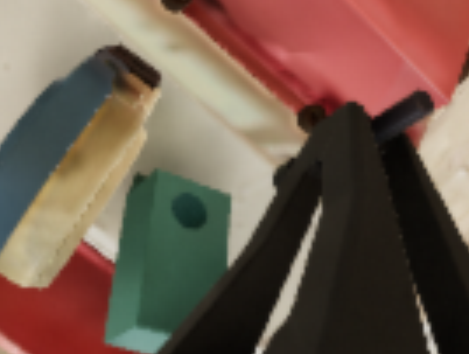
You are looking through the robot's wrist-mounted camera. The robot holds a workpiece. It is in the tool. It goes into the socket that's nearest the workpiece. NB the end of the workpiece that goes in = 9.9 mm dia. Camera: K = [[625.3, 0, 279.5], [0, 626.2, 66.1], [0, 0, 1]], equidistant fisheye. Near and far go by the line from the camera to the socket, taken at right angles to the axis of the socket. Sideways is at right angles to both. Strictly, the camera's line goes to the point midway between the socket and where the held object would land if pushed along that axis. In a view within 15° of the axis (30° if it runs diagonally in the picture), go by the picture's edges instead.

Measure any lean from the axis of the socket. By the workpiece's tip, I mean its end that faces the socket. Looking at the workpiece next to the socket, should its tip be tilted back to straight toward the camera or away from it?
Its tip should be tilted back toward the camera.

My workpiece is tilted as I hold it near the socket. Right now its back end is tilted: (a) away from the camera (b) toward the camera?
b

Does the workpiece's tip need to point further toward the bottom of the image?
Yes

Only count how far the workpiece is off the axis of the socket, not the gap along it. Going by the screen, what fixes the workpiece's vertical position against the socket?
Bring it higher

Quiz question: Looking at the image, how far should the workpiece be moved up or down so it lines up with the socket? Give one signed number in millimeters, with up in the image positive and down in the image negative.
+9.3 mm

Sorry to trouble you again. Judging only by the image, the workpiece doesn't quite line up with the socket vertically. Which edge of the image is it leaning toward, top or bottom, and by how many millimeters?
Bottom, 9.3 mm

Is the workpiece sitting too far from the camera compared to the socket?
Yes
